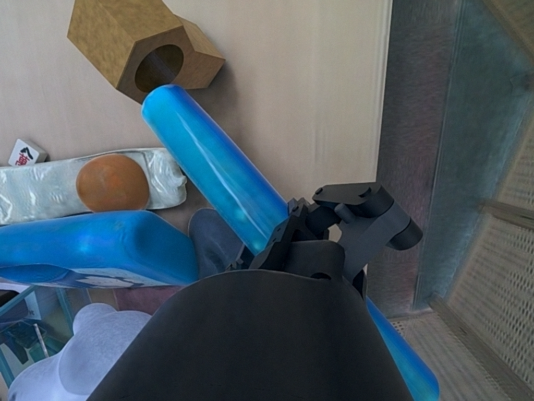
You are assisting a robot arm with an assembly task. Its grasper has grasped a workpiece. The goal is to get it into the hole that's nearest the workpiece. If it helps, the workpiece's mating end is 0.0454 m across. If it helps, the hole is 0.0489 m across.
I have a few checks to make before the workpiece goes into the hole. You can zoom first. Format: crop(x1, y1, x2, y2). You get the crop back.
crop(50, 20, 300, 270)
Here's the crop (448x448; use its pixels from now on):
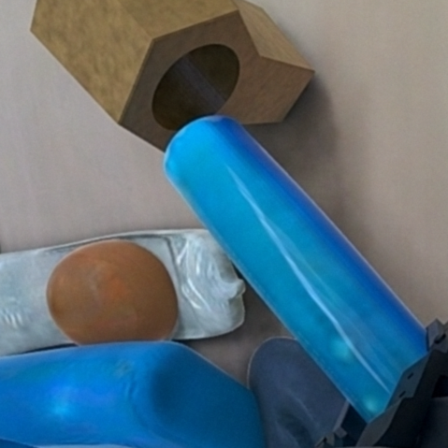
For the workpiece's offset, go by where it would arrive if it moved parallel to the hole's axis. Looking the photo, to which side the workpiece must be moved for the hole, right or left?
Right
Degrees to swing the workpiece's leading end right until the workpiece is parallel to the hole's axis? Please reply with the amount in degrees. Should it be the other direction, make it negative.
-1
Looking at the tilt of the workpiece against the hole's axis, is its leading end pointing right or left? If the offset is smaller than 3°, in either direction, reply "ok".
ok
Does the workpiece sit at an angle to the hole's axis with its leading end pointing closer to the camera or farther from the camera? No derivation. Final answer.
farther
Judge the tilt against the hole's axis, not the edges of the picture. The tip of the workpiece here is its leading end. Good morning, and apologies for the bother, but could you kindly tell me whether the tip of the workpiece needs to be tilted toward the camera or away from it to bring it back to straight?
Toward
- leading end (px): (206, 153)
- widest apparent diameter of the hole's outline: 105 px
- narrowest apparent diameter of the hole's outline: 65 px
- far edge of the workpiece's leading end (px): (227, 174)
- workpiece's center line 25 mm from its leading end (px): (238, 190)
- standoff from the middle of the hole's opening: 22.3 mm
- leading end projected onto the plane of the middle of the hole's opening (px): (172, 116)
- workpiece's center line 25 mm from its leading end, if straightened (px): (243, 194)
